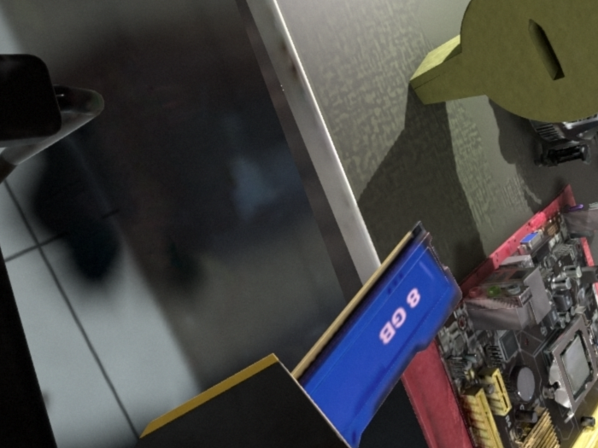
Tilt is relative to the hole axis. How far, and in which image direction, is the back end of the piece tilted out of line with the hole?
8° to the left
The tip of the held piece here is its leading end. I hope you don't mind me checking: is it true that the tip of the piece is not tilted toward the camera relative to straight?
Yes
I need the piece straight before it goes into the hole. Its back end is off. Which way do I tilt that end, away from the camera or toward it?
Away from the camera.
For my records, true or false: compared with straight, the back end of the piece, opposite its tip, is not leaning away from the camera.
True
